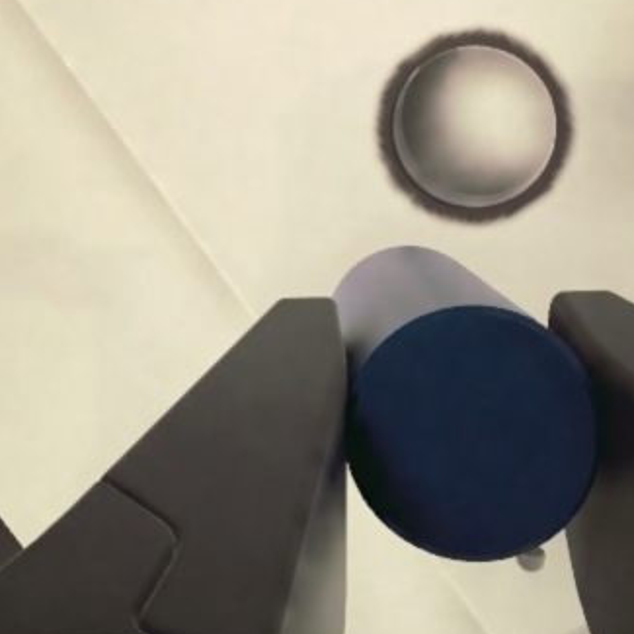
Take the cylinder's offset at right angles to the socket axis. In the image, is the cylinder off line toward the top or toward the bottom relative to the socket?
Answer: Toward the bottom
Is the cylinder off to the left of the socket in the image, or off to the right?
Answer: It's off to the left.
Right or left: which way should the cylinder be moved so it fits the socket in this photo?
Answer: right
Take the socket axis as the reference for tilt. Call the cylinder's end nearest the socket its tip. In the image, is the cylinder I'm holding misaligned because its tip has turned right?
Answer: No
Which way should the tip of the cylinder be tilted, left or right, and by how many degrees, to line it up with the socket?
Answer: Right, 12 degrees
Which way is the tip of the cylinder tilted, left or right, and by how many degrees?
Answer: Left, 12 degrees
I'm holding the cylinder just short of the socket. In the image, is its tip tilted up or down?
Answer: Down
